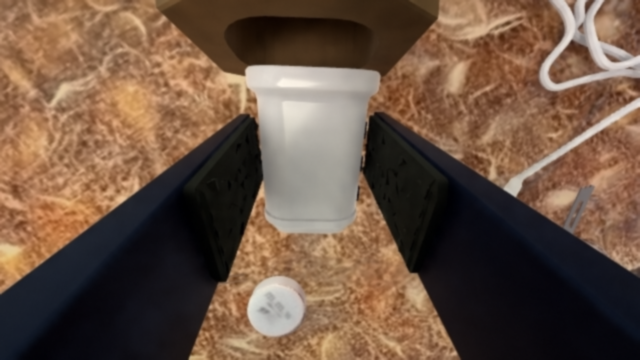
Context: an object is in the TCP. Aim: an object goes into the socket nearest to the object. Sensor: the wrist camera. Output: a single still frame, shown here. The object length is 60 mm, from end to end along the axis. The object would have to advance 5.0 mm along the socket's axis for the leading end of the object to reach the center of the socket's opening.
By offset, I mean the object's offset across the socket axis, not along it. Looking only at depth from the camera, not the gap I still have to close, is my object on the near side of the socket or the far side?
It's on the far side.

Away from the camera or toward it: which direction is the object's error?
Away from the camera.

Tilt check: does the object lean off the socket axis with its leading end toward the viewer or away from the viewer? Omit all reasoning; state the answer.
Toward

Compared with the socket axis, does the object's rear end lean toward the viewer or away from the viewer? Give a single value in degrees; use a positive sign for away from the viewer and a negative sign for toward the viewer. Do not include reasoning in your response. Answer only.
16

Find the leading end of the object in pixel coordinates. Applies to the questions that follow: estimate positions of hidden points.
(313, 71)

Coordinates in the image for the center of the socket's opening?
(303, 53)

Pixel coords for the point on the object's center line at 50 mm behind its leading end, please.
(310, 200)

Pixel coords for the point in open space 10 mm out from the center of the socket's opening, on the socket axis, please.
(303, 84)

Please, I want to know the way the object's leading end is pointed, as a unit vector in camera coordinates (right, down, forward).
[0.04, -0.92, -0.39]

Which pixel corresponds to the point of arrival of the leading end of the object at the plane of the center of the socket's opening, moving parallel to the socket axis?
(313, 55)
